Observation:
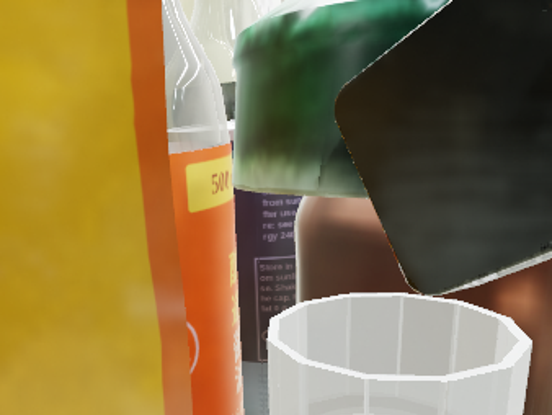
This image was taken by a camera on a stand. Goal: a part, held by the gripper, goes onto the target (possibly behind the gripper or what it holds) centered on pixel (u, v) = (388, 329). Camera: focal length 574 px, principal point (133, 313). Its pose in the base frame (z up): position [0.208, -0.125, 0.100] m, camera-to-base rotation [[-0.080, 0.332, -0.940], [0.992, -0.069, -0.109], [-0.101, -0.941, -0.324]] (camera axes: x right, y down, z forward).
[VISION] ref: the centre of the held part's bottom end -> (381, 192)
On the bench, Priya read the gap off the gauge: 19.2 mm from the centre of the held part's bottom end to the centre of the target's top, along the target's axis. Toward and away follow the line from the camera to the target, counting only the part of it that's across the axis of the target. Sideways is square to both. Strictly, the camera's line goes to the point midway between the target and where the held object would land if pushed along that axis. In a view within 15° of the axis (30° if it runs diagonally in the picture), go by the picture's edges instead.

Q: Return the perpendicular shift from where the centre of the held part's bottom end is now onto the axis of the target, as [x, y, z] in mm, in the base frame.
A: [0.8, 1.4, 0.0]
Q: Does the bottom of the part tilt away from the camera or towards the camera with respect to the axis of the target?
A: towards
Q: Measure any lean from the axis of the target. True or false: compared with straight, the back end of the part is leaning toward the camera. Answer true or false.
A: false
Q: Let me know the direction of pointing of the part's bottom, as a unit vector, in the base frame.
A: [0.08, -0.09, -0.99]
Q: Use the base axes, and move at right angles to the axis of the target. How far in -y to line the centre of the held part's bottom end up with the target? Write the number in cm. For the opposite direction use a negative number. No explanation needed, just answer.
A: -0.14
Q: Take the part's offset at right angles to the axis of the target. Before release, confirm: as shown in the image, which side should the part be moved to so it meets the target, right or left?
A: Right
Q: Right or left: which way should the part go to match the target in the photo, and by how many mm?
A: Right, 1.6 mm
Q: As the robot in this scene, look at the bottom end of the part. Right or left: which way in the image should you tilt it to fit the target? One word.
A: right
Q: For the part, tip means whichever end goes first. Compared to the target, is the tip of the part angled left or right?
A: Left.
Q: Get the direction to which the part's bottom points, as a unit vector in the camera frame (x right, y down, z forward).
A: [0.00, 0.97, 0.26]
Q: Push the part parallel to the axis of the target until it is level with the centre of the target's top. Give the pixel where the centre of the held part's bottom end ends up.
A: (376, 327)
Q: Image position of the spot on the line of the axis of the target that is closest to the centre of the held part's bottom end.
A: (394, 192)
